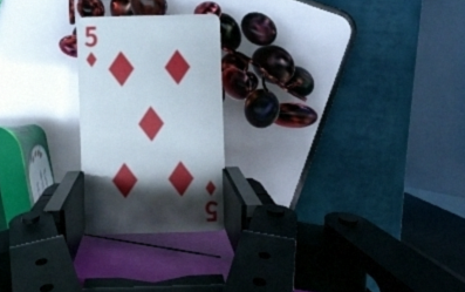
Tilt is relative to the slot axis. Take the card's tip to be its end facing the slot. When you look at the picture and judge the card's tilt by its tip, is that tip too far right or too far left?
The tip is too far right.

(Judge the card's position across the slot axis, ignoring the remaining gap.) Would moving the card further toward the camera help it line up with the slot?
No

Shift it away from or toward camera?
Away

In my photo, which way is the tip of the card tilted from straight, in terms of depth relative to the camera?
Toward the camera

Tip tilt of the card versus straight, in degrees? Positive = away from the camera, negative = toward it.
-2.2°

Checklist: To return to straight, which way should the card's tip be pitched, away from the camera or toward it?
The tip should be pitched 2.2° away from the camera.
